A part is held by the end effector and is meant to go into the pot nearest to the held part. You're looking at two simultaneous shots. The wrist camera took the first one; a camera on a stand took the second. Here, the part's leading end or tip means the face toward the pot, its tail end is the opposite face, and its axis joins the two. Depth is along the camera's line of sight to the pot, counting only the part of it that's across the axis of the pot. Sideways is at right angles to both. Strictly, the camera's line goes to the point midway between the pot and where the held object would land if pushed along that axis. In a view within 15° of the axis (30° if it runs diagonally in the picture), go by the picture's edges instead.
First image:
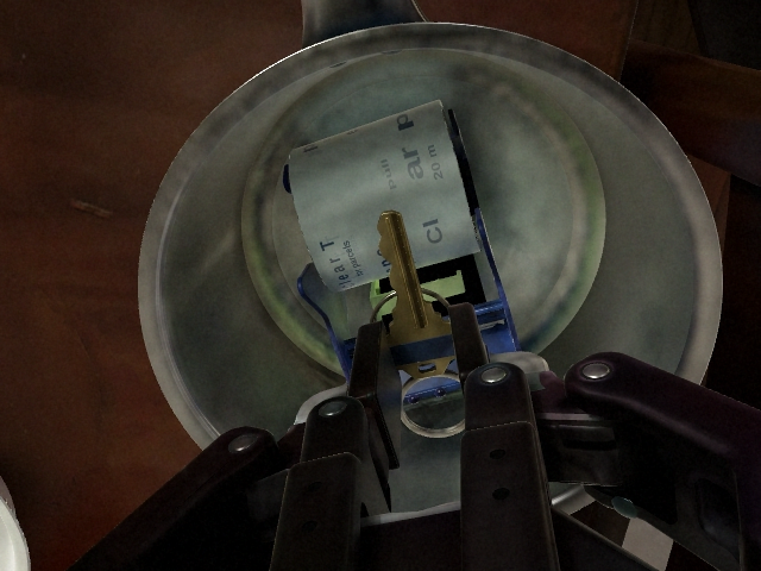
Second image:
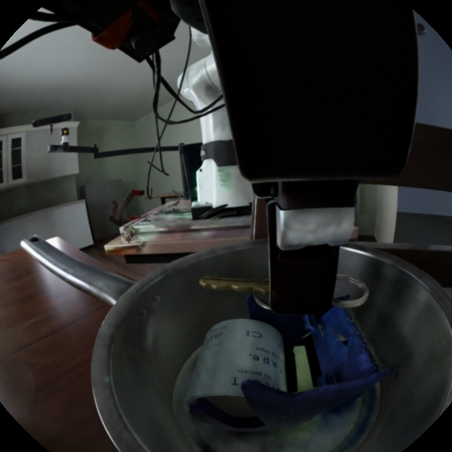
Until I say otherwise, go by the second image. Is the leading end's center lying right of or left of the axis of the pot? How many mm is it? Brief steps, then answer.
Leading end at (313, 294), pot at (290, 296)
Gap along the axis ≈ 1.2 mm
Pushed straight in, it lands at (312, 297)
Its miss has a component of 22.6 px right
Scale that way ≈ 2.43 px/mm
Offset = 22.6 / 2.43 = 9.3 mm
Answer: Right, 9.3 mm

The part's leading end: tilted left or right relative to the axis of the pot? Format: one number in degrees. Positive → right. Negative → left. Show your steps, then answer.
Leading end at (313, 294)
10 mm back along its center line: (316, 272)
If it were straight, that would be at (315, 273)
The difference has a component of 1.2 px right
At about 2.57 px/mm, that's 1.2 / 2.57 = 0.5 mm
Its tail end leans asin(0.5 / 10) = 3° that way, so its leading end points left
Answer: -3

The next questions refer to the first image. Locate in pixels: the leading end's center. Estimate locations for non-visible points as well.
(426, 362)

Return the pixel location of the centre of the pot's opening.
(424, 330)

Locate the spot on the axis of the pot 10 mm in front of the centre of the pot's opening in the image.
(424, 349)

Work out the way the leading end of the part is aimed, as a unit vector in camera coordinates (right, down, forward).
[0.02, -0.45, 0.89]

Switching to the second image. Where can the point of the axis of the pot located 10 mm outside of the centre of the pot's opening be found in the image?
(291, 274)

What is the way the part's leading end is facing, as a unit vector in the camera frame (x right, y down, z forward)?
[0.04, 0.97, 0.24]

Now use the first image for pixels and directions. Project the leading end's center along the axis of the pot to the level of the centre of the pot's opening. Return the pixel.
(426, 360)

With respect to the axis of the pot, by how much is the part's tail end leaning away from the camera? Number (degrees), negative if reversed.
3

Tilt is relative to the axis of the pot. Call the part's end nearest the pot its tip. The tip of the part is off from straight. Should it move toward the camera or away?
away
